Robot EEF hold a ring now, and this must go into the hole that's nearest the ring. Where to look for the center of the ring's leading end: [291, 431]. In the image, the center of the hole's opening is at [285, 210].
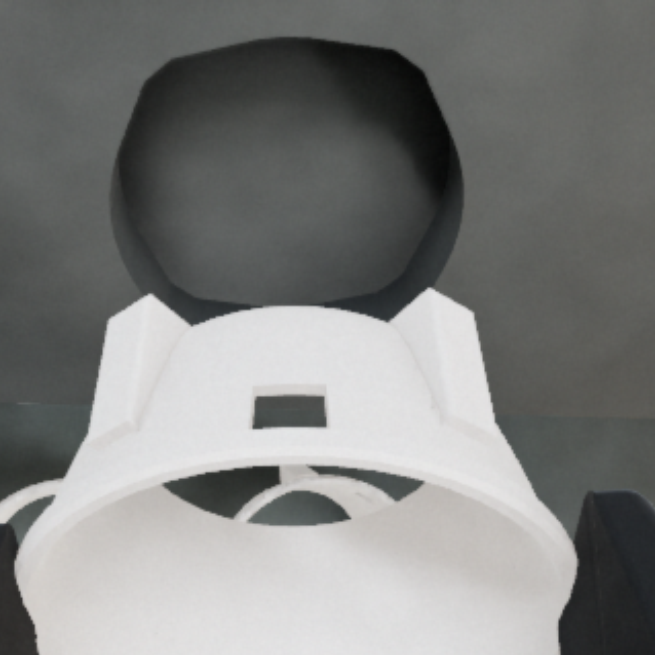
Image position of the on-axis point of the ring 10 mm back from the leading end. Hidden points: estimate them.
[293, 539]
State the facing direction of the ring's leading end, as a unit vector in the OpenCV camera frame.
[0.03, -0.76, 0.65]
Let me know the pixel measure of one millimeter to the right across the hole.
10.0
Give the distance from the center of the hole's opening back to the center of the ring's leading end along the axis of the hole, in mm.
37
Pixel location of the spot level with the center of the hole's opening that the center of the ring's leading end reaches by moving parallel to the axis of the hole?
[282, 212]
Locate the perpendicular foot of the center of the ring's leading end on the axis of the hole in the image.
[297, 429]
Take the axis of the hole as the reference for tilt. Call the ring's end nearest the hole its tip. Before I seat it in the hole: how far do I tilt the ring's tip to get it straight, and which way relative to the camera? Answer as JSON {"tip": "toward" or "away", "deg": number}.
{"tip": "away", "deg": 14}
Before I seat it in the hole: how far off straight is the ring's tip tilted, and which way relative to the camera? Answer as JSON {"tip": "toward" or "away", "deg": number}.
{"tip": "toward", "deg": 14}
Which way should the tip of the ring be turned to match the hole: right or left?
Left
